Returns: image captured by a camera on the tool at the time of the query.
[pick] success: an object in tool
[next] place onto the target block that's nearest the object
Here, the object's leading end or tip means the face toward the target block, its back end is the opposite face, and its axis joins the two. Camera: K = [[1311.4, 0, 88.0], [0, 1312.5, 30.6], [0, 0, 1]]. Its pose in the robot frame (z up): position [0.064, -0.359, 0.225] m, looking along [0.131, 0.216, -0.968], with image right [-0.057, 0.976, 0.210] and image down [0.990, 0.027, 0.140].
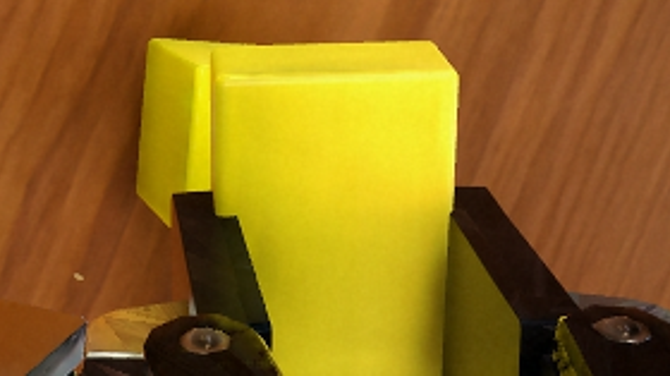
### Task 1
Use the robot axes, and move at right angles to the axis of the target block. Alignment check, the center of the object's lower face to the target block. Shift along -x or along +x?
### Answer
-x
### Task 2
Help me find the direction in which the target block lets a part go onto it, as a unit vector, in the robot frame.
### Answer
[0.00, 0.00, -1.00]
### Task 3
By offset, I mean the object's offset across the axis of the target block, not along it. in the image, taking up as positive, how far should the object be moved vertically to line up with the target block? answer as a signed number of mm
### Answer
+5 mm
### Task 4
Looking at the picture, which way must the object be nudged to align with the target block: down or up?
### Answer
Up
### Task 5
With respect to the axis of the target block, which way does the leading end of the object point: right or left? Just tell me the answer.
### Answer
Right
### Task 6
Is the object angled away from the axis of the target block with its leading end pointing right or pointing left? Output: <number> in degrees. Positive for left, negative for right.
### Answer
-12
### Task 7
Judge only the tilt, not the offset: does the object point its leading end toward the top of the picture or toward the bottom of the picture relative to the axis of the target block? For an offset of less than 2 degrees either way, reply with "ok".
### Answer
Up
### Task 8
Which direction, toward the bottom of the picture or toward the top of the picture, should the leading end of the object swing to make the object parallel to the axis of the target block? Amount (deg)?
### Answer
Down, 6 degrees
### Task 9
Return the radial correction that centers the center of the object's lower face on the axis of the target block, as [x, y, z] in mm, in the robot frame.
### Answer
[-5.3, 6.5, 0.0]
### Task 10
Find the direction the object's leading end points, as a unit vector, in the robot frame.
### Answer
[-0.11, 0.20, -0.97]
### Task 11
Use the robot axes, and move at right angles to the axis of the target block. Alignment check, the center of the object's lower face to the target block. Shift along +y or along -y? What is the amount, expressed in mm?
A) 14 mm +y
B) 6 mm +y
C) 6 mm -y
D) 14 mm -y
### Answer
B
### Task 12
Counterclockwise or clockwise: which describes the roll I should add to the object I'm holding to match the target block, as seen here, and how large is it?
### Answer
Clockwise, 8°.
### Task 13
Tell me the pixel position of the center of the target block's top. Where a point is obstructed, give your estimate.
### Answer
x=274, y=159
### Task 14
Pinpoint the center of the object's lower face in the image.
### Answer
x=318, y=260
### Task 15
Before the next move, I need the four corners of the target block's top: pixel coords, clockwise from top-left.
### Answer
x=197, y=63, x=368, y=73, x=347, y=250, x=178, y=246
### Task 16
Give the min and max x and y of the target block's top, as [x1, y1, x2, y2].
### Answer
[178, 63, 368, 250]
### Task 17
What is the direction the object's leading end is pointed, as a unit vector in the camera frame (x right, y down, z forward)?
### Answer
[-0.01, -0.24, 0.97]
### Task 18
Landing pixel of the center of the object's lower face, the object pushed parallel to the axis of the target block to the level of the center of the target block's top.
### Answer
x=233, y=191
